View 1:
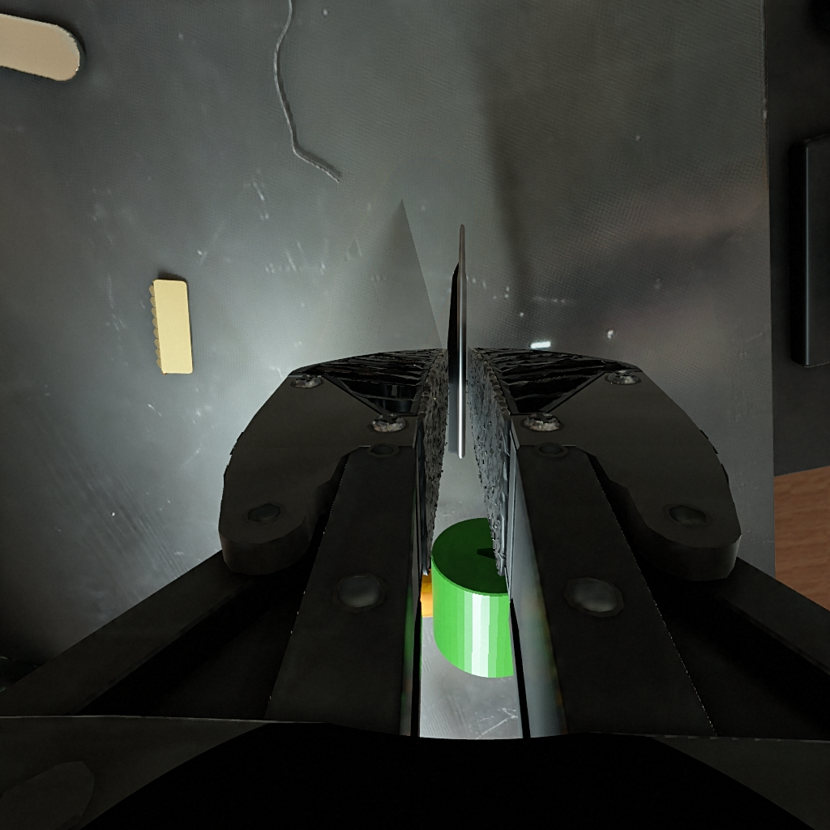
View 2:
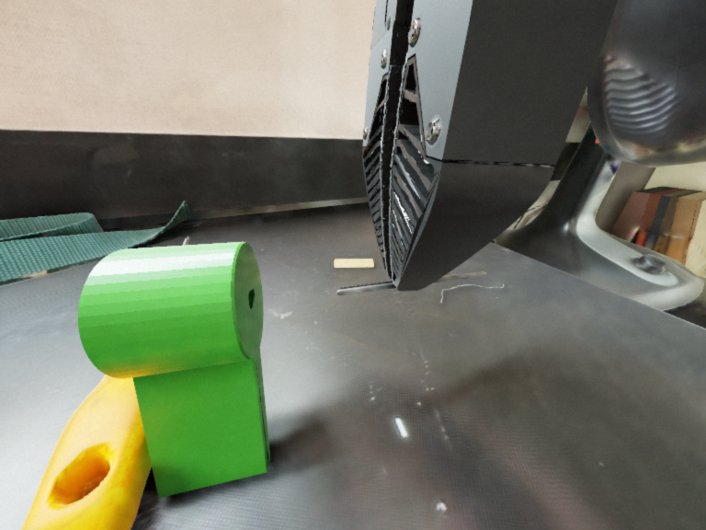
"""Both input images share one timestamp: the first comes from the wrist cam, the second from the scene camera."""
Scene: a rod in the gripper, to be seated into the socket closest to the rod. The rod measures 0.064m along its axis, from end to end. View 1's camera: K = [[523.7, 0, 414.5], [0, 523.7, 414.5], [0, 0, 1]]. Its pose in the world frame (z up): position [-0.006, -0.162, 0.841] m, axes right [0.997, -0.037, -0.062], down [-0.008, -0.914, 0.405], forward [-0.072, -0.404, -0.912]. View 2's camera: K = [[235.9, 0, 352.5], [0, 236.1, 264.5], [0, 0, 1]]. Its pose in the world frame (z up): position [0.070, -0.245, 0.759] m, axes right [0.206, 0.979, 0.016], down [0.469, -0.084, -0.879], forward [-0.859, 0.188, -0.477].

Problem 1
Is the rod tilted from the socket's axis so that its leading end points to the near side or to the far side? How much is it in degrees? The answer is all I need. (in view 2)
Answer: 1° to the far side
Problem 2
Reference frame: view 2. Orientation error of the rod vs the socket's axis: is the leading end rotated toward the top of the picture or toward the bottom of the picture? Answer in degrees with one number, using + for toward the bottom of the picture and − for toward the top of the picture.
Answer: 1
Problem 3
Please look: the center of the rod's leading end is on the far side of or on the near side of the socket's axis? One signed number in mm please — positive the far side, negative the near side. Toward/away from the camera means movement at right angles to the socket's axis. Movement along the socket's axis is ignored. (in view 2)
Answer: 12.5
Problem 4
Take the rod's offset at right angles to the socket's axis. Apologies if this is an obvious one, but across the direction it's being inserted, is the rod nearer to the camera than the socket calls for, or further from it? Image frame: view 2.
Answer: further
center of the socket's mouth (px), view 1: (490, 551)
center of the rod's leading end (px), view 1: (456, 456)
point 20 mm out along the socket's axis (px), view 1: (492, 494)
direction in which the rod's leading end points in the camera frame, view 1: [0.03, 0.90, 0.44]
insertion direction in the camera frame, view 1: [0.04, 0.91, 0.40]
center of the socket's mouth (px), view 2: (251, 298)
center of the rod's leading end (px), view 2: (336, 291)
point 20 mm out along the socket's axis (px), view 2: (316, 292)
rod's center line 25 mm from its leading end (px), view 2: (398, 283)
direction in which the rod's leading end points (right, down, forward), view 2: [-0.98, 0.11, -0.17]
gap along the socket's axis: 28.1 mm
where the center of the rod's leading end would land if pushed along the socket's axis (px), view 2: (260, 299)
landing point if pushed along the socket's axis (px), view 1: (457, 535)
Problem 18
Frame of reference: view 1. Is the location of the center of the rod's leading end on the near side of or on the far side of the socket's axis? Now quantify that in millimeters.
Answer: 7.2 mm to the far side
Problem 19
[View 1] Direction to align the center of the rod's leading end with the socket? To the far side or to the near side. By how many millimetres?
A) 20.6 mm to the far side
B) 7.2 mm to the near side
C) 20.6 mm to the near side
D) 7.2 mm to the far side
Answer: B
